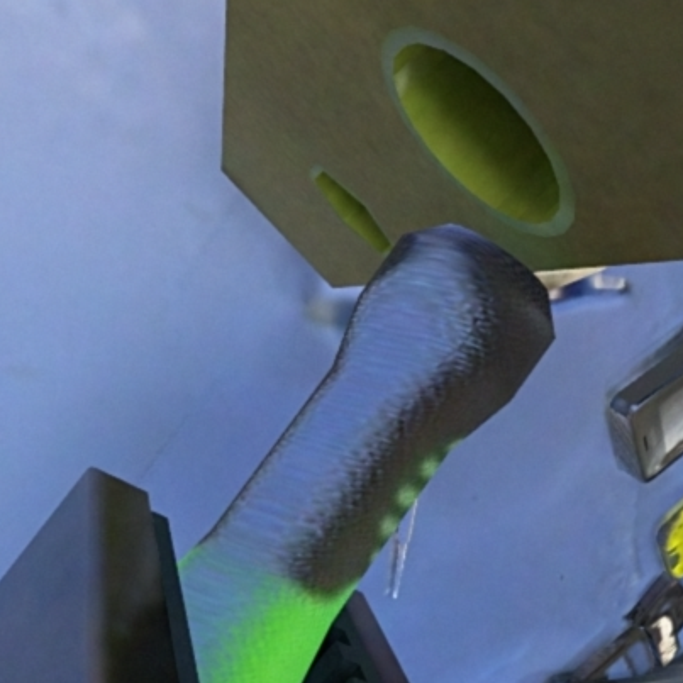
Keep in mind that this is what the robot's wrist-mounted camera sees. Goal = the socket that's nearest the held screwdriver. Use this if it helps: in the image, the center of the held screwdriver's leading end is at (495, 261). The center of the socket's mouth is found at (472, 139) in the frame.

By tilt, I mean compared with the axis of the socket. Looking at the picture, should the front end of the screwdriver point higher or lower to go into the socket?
lower
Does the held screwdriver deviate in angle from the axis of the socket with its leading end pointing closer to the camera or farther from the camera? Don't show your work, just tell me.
closer
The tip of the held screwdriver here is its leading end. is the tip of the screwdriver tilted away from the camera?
no
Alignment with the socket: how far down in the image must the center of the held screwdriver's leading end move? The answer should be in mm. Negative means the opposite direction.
-8.5
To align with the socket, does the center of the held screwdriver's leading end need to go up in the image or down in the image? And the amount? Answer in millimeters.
up, 8.5 mm
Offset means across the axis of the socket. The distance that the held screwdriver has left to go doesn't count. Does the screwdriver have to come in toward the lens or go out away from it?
in
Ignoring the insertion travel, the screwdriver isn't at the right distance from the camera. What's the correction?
Bring it closer to the camera.
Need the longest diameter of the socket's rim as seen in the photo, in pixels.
228 px
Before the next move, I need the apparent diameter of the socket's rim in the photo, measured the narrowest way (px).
92 px
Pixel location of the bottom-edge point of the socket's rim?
(551, 220)
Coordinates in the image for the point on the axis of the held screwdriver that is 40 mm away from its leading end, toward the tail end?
(229, 634)
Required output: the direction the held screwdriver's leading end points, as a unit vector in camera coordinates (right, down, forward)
[0.58, -0.81, -0.01]
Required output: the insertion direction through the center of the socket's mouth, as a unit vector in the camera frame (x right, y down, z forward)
[0.71, -0.70, 0.06]
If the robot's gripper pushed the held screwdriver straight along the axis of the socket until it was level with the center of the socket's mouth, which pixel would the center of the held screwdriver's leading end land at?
(525, 232)
